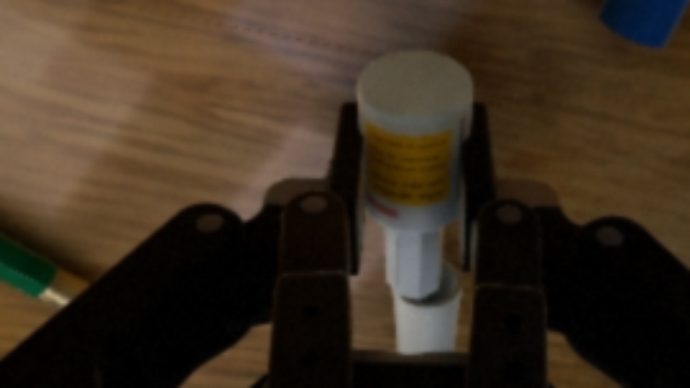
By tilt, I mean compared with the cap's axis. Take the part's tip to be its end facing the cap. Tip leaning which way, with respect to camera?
Away from the camera.
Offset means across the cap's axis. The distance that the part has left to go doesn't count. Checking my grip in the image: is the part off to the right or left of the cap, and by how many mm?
Left, 3.5 mm
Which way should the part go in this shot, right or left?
It should go right.
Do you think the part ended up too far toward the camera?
Yes
